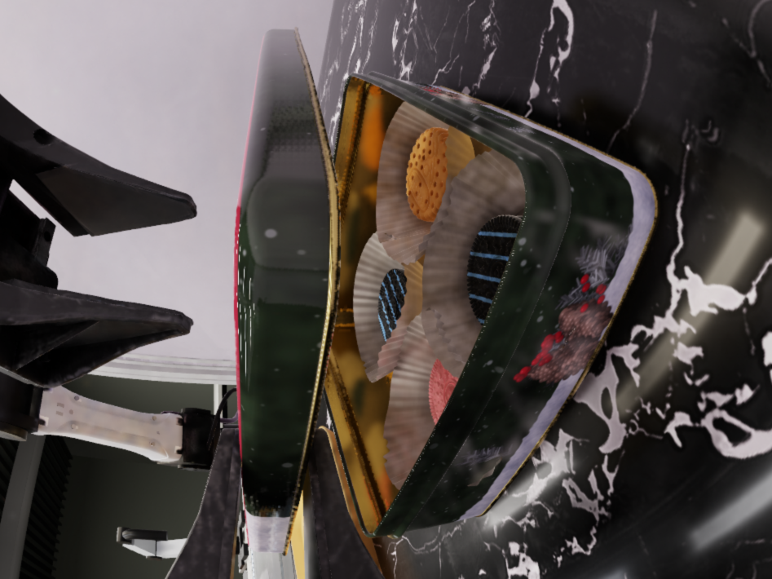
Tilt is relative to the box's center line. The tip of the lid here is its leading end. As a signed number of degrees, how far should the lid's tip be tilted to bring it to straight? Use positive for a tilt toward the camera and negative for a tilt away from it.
-9°

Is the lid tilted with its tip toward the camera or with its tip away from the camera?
It's tilted 9° with its tip toward the camera.

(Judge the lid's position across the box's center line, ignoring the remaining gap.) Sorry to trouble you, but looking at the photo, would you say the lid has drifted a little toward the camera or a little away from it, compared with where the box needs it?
toward

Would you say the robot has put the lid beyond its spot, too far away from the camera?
No
